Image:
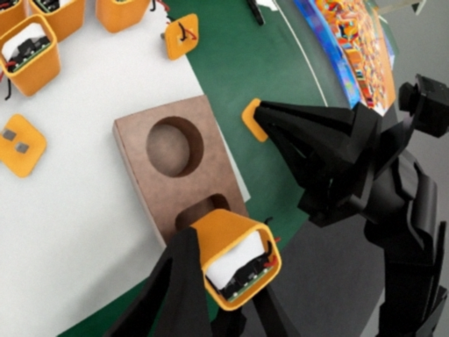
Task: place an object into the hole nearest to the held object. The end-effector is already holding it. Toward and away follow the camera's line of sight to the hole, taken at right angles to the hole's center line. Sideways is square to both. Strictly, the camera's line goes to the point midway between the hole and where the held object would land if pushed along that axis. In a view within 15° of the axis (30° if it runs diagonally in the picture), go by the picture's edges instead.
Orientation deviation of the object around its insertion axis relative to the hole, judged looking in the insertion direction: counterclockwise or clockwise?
counterclockwise

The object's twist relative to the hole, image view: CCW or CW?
CCW

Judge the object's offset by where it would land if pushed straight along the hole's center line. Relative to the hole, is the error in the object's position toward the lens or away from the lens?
Toward the lens

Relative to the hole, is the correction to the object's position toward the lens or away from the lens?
Away from the lens

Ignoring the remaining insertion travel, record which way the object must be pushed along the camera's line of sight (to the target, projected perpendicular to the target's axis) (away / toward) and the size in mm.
Away, 6.7 mm

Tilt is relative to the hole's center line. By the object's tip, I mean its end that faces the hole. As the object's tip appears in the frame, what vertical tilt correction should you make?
Tip tilted down

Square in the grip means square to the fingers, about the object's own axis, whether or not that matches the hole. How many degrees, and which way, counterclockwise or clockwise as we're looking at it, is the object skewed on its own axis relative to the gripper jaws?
29 degrees clockwise

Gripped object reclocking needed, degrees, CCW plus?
+29°

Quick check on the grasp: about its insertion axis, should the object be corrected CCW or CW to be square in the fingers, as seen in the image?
CCW

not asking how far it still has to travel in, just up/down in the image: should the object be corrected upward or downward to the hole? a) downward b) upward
b
